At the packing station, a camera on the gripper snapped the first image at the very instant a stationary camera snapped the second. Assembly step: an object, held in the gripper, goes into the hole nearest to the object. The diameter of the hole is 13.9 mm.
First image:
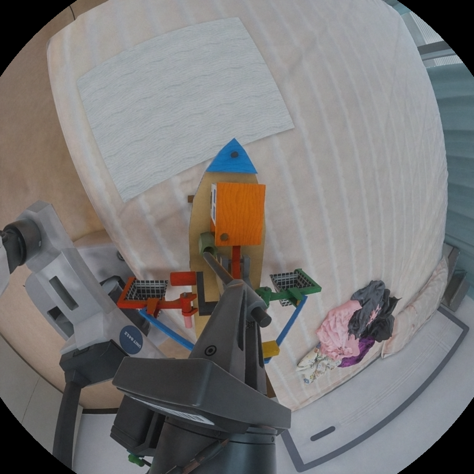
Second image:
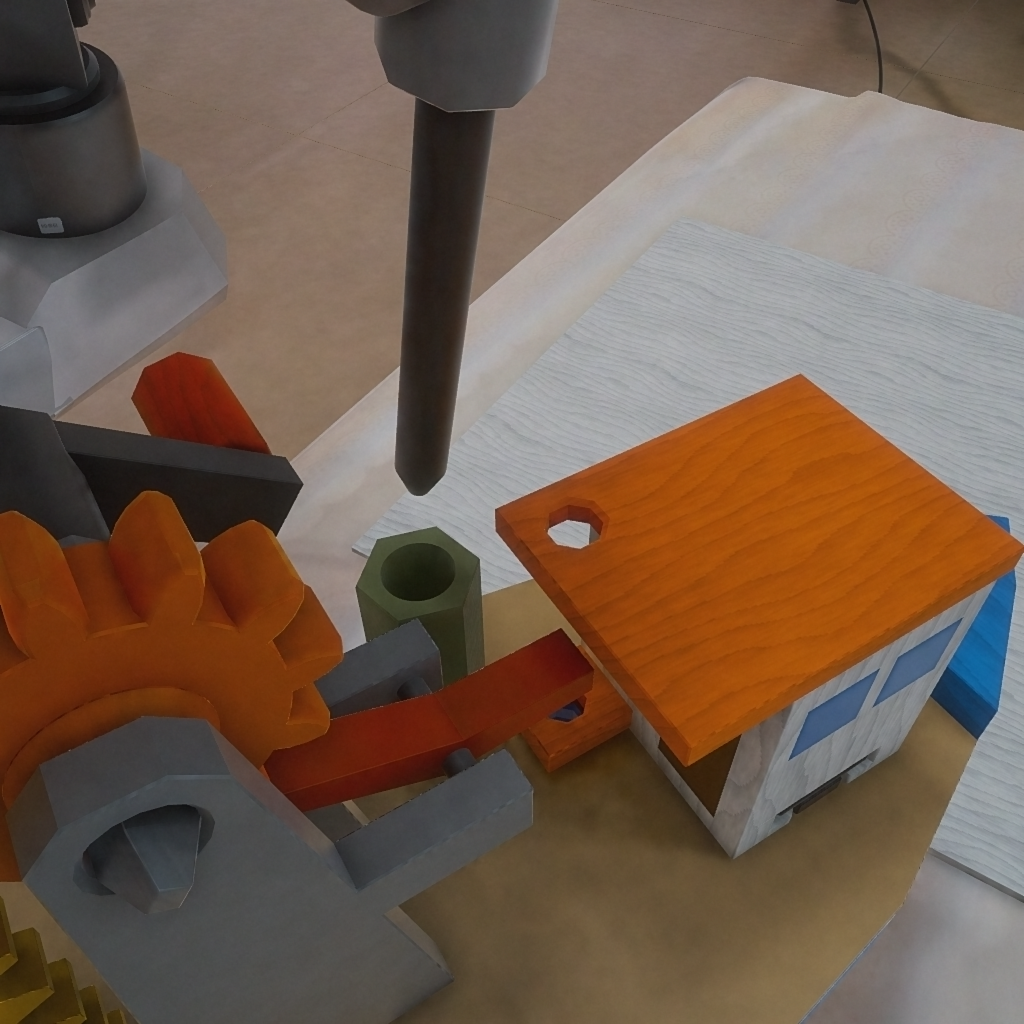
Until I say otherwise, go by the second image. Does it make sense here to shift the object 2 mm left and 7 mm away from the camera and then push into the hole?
No. That move goes the wrong way. Swing the object's rear end 7 degrees left and 11 degrees away from the camera, pivoting on its leading end. Shift the object 2 mm left and 7 mm towards the camera. Then push it straight in.
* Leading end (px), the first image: x=205, y=253
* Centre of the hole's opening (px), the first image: x=208, y=251
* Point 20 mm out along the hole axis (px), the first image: x=210, y=258
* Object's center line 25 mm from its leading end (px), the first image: x=212, y=261
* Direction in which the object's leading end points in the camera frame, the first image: [-0.43, -0.27, 0.86]
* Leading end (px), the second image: x=418, y=487
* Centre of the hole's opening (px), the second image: x=418, y=571
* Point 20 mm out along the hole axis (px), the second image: x=408, y=495
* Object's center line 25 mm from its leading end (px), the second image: x=427, y=397
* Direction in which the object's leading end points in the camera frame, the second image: [-0.14, 0.54, 0.83]
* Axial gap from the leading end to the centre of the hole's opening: 15 mm
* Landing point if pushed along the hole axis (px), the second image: x=424, y=542
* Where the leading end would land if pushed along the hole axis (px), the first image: x=204, y=248
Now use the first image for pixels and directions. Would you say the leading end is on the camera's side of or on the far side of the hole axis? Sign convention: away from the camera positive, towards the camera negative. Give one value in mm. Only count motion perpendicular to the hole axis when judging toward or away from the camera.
-5
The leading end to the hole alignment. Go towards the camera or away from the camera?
Away
